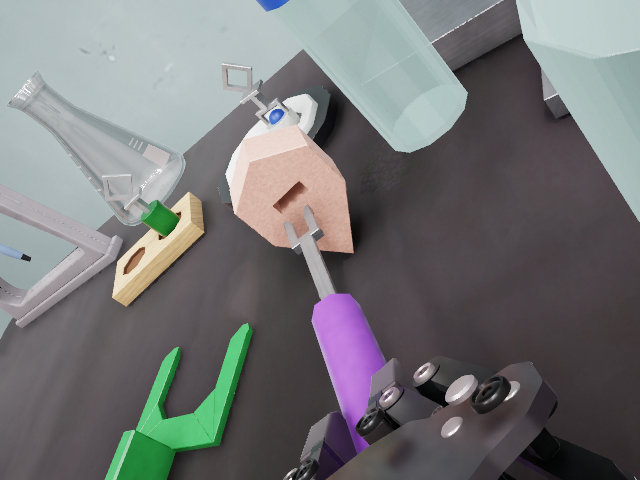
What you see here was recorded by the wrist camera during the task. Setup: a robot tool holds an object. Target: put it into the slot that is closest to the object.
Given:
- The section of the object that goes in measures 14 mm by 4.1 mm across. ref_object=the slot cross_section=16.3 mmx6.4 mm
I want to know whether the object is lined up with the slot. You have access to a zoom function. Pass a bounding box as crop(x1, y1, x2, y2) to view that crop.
crop(210, 160, 350, 300)
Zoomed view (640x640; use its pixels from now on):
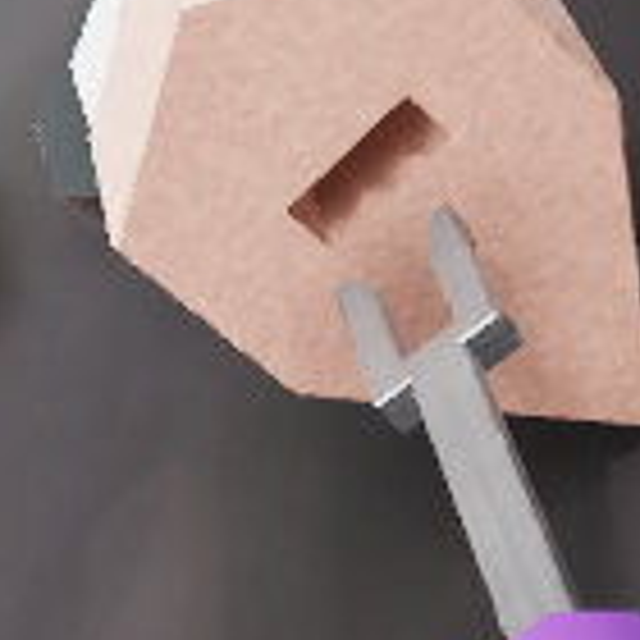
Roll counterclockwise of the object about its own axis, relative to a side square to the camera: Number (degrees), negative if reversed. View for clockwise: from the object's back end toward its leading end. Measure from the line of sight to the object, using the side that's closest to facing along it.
18.4
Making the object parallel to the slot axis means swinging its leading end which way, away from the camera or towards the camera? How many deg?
away, 0.5°
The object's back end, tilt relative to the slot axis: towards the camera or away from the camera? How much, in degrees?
away, 0.5°
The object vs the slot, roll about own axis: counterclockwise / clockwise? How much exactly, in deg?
clockwise, 5.9°
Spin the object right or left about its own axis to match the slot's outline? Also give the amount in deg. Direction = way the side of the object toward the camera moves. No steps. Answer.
left, 5.9°
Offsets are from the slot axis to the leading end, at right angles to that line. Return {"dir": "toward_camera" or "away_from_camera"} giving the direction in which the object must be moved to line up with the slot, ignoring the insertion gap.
{"dir": "toward_camera"}
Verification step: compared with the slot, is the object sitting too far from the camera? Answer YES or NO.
YES
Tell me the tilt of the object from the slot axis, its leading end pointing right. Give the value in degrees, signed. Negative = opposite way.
0.0
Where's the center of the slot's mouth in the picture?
[368, 173]
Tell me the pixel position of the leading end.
[401, 258]
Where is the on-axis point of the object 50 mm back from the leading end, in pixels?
[518, 551]
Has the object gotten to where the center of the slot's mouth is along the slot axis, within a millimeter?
no
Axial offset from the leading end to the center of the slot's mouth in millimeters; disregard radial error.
2.9 mm
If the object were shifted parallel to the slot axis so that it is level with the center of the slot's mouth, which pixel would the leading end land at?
[396, 244]
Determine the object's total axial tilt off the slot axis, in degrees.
0.5°
